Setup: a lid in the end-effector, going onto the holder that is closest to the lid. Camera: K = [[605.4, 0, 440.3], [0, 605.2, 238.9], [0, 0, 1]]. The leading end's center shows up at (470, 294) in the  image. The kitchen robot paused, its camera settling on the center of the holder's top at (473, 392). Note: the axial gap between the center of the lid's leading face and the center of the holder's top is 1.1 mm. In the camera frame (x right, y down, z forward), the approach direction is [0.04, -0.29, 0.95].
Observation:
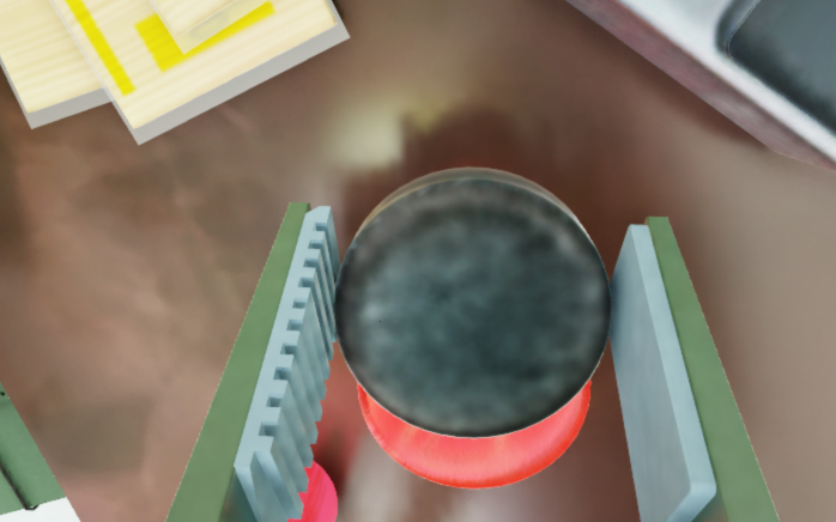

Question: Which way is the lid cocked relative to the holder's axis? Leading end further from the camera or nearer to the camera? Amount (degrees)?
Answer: Further, 1 degree

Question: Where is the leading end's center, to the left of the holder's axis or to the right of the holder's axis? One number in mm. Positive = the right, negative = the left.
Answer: 0

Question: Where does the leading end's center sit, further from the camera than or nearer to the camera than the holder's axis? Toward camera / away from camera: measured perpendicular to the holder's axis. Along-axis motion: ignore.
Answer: Nearer

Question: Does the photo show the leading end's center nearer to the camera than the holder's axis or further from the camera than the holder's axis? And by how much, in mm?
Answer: Nearer, 23 mm

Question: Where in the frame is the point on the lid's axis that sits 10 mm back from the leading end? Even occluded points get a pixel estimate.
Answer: (471, 314)

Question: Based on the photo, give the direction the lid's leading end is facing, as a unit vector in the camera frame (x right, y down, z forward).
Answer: [0.04, -0.28, 0.96]

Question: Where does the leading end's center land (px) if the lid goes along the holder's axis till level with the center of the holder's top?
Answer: (470, 292)
